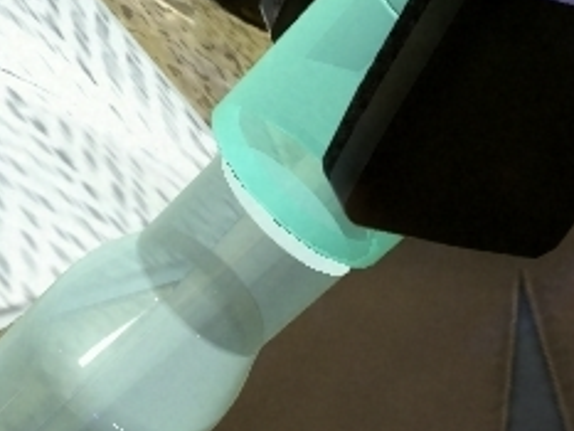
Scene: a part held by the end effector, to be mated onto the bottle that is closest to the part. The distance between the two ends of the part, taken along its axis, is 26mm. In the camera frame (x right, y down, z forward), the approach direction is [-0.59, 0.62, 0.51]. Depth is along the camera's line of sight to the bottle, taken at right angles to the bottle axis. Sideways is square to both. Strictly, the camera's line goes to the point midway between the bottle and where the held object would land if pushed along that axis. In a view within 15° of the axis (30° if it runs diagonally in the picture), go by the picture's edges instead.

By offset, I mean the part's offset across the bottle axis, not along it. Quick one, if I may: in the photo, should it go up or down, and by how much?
Down, 1.2 mm

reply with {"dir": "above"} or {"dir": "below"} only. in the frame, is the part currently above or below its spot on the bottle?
{"dir": "above"}

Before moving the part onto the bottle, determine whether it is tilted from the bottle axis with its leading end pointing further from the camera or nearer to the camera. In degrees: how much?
0°

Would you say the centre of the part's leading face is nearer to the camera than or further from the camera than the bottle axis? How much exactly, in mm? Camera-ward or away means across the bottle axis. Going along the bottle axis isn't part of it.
2.1 mm further

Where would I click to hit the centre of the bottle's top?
[287, 207]

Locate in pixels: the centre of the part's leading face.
[294, 184]

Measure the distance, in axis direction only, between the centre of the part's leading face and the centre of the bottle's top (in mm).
1.5

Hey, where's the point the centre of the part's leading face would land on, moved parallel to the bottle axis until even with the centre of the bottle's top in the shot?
[284, 194]

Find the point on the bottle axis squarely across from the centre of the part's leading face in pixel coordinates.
[297, 197]

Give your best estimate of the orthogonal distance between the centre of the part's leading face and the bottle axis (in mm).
2.4
